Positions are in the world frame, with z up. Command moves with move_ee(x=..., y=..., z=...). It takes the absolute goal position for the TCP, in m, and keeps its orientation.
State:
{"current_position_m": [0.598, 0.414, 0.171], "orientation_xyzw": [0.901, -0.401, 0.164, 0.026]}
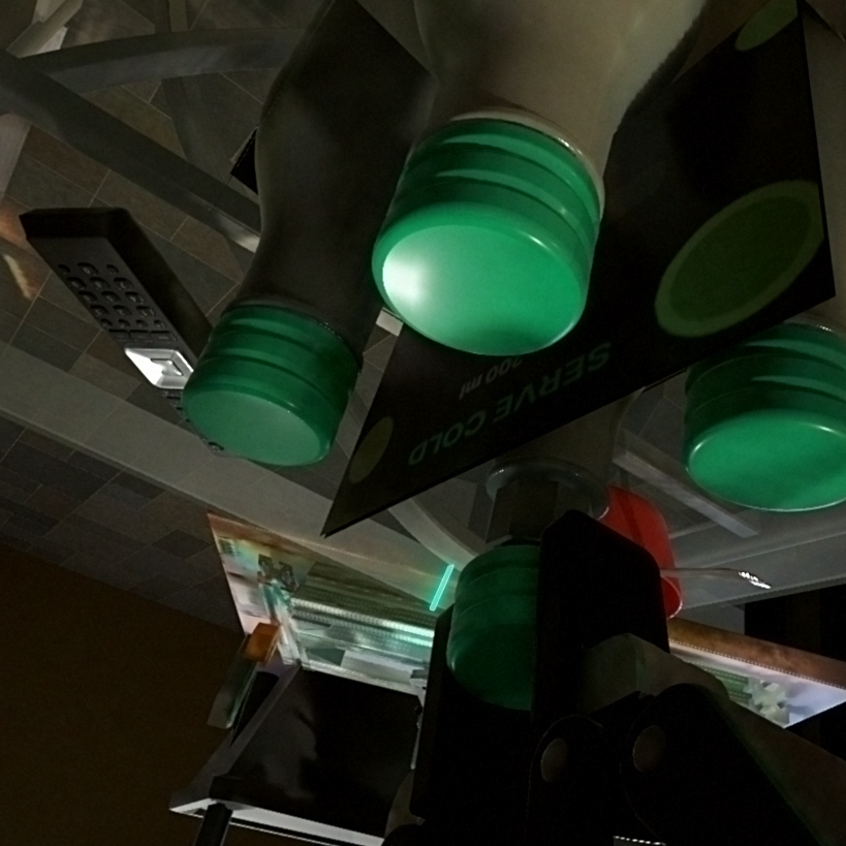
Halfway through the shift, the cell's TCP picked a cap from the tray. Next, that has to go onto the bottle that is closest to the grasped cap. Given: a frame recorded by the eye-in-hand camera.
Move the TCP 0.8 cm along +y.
move_ee(x=0.598, y=0.422, z=0.171)
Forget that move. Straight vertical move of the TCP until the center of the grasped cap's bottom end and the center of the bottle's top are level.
move_ee(x=0.598, y=0.414, z=0.161)
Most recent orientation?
[0.901, -0.401, 0.164, 0.026]
